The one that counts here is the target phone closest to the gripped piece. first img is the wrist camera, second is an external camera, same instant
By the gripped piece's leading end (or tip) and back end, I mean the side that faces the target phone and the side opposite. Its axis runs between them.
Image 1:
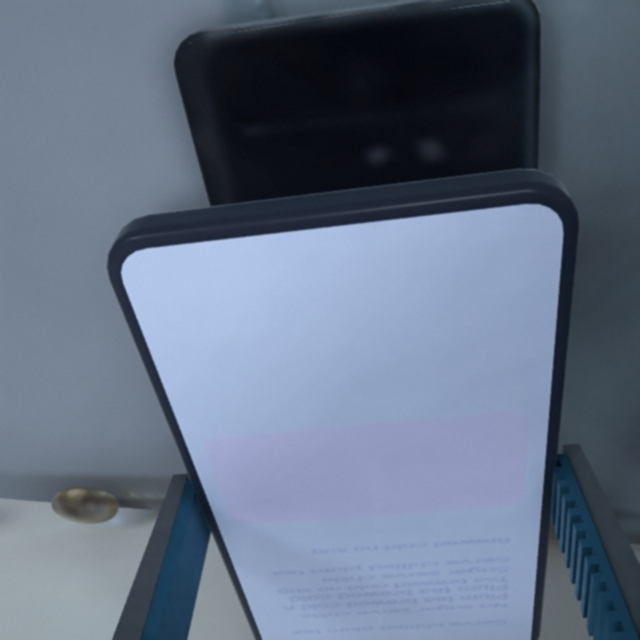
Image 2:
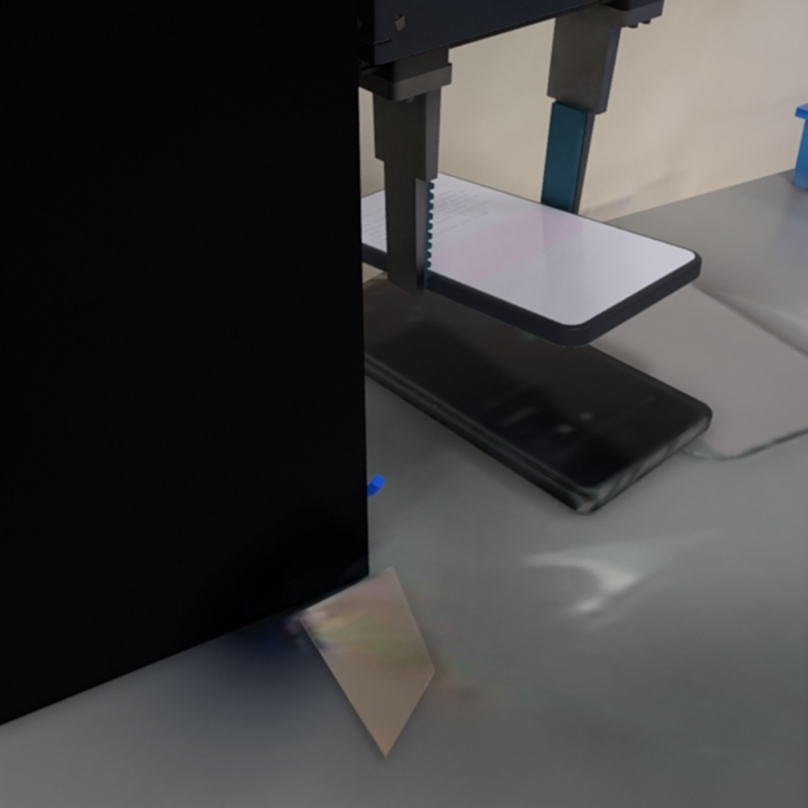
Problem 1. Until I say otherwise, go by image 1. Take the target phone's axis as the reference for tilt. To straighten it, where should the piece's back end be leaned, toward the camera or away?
It should be leaned toward the camera.

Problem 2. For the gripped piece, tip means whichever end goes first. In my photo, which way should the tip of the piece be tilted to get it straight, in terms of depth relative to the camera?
Away from the camera

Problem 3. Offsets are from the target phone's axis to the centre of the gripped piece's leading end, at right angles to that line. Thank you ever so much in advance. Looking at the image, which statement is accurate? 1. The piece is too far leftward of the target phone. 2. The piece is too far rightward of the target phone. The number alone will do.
1

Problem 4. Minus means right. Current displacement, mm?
6.6 mm

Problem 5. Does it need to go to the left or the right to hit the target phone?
right

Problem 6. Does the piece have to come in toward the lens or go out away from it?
in

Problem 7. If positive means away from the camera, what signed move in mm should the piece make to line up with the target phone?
-8.1 mm
